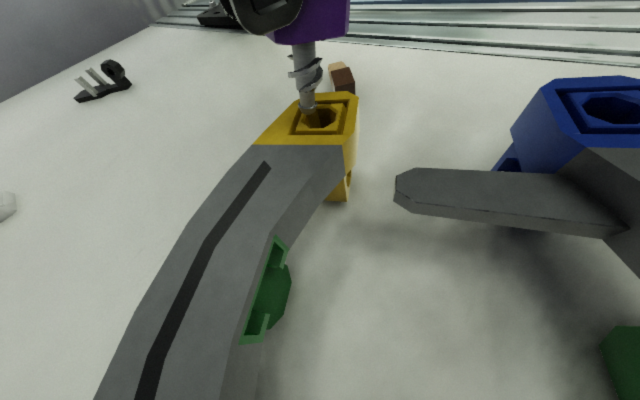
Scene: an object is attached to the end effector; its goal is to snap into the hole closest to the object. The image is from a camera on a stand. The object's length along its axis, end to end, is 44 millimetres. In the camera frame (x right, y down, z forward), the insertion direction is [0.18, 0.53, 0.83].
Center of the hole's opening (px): [319, 116]
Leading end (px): [308, 111]
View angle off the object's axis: 63°
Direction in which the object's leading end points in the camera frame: [0.02, 0.63, 0.78]
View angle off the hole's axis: 56°
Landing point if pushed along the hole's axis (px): [309, 117]

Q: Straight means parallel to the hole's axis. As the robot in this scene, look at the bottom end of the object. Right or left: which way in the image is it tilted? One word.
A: left

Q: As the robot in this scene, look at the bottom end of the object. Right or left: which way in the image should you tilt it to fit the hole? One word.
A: right

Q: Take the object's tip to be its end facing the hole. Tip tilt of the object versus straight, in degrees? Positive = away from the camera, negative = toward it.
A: -5°

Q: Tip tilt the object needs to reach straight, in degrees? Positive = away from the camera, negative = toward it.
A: +5°
